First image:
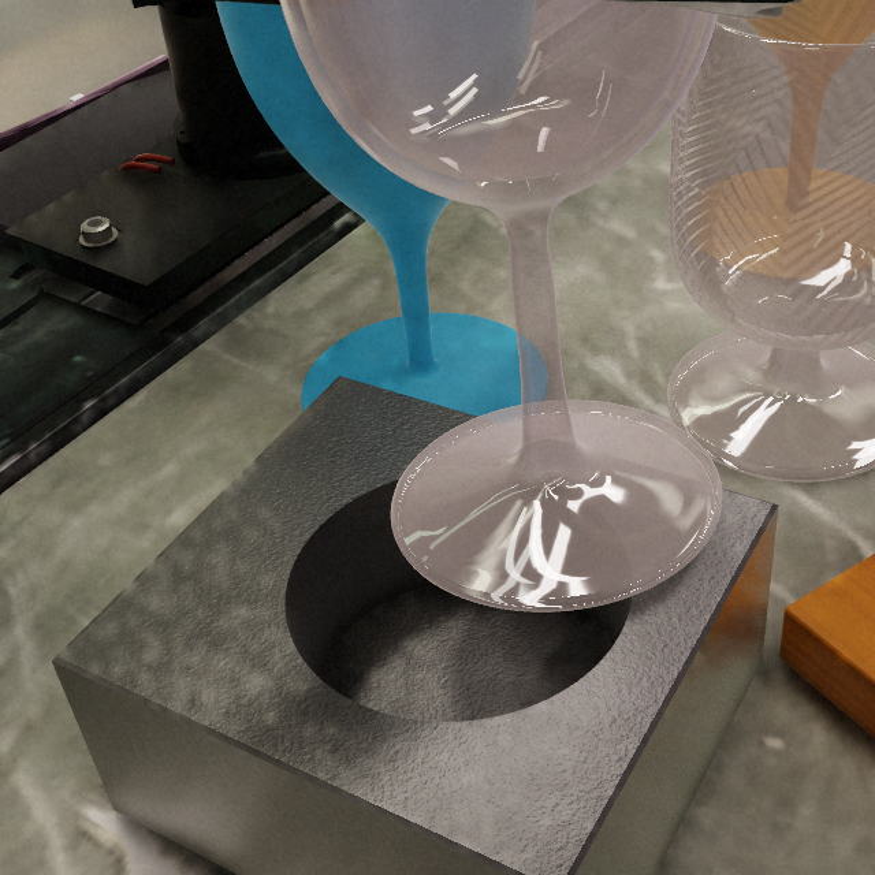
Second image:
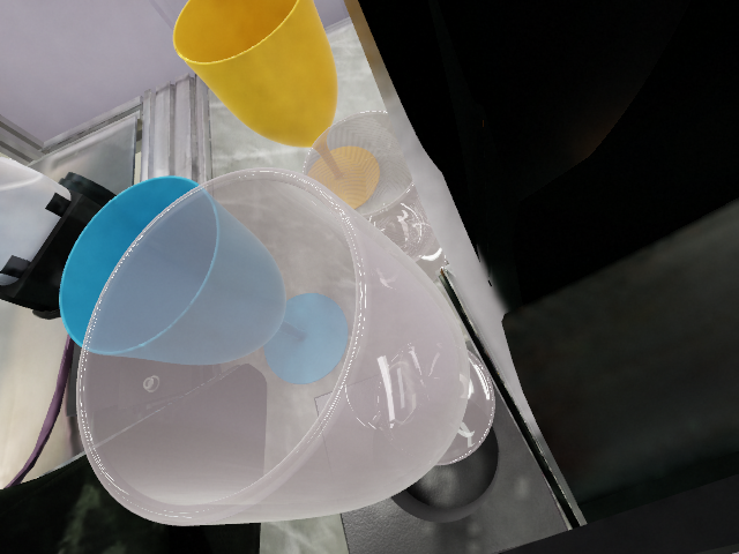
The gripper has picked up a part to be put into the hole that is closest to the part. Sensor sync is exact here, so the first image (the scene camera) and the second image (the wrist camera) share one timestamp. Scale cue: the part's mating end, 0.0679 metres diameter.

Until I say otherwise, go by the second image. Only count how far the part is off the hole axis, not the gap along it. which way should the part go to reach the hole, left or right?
left

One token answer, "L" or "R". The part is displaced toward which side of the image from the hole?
R

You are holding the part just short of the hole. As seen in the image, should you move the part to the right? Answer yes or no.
No

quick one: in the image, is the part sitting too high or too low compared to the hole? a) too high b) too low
a

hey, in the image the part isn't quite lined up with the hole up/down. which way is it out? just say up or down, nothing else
up

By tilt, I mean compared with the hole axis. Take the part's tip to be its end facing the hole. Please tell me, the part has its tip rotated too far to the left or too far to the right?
Too far to the right.

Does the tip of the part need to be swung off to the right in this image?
No.
